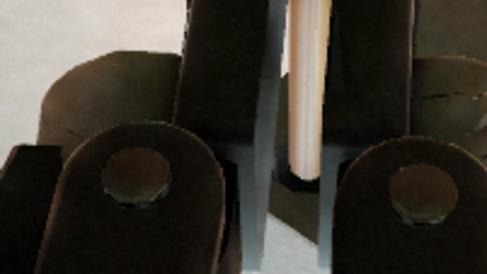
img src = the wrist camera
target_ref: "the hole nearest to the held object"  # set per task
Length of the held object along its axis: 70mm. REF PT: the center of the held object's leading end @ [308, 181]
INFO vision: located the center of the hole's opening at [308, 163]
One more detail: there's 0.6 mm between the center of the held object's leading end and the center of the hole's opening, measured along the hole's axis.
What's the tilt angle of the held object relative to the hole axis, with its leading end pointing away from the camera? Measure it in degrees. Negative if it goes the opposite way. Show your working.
If it were straight, the held object would be seen about 39° from end-on
It's seen about 32° from end-on
Its back end leans 39 - 32 = 7° closer to the camera, so its leading end points farther from the camera
Answer: 7

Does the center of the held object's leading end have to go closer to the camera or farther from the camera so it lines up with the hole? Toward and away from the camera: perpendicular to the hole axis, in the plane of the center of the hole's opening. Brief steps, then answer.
Leading end at [308, 181], hole at [308, 163]
Gap along the axis ≈ 0.6 mm
Pushed straight in, it lands at [308, 185]
Its miss has a component of 21.2 px closer to the camera
Scale that way ≈ 6.25 px/mm
Offset = 21.2 / 6.25 = 3.4 mm
Answer: Farther
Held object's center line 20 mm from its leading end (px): [309, 87]
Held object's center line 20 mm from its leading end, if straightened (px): [311, 70]
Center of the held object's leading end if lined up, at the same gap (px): [308, 160]
